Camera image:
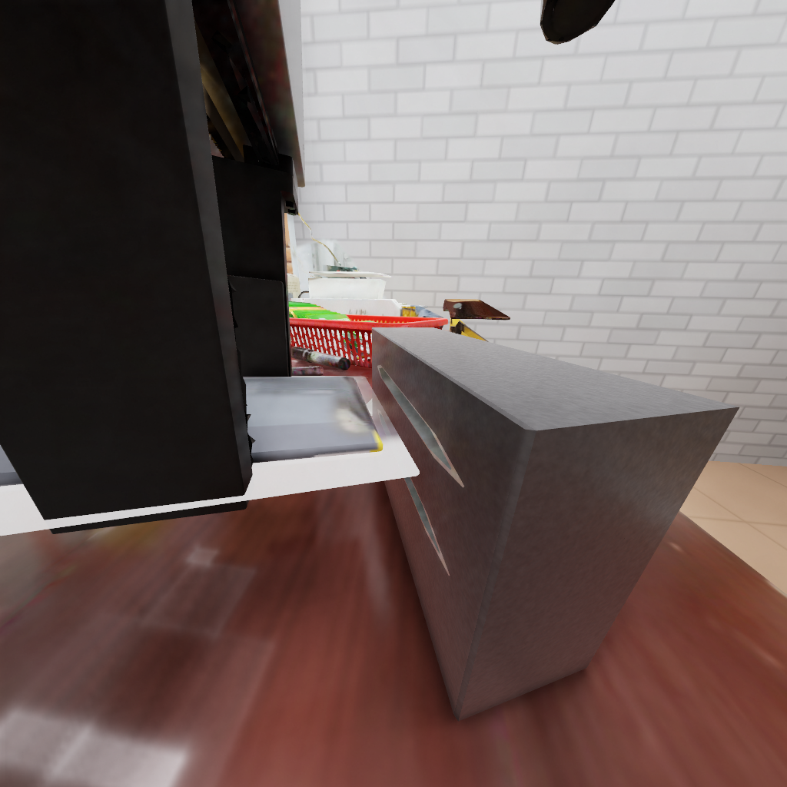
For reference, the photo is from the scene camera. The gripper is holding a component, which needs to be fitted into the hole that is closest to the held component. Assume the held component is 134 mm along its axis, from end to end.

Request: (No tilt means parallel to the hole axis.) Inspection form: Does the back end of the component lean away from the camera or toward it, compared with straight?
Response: The back end leans 3° toward the camera.

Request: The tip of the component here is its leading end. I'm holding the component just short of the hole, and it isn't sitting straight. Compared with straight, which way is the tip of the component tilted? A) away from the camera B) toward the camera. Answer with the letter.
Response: A

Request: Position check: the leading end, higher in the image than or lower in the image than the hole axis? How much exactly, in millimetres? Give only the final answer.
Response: 3 mm lower

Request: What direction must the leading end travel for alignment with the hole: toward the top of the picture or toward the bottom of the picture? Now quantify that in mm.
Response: 3 mm up

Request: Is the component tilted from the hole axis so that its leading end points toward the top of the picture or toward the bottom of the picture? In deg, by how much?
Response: 1 degree down

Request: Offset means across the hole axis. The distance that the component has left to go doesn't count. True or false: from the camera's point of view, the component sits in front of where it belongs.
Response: False

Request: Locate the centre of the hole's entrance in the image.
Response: (399, 397)

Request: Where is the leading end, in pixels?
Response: (383, 405)

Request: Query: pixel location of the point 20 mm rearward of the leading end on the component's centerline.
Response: (330, 408)

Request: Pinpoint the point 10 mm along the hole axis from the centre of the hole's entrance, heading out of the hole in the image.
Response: (373, 399)

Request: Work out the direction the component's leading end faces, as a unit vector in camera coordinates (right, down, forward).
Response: [0.96, -0.04, 0.29]

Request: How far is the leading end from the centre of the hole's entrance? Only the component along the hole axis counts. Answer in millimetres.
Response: 5 mm

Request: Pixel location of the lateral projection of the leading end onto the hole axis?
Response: (385, 398)

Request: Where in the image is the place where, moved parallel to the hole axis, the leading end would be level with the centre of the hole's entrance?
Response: (396, 404)
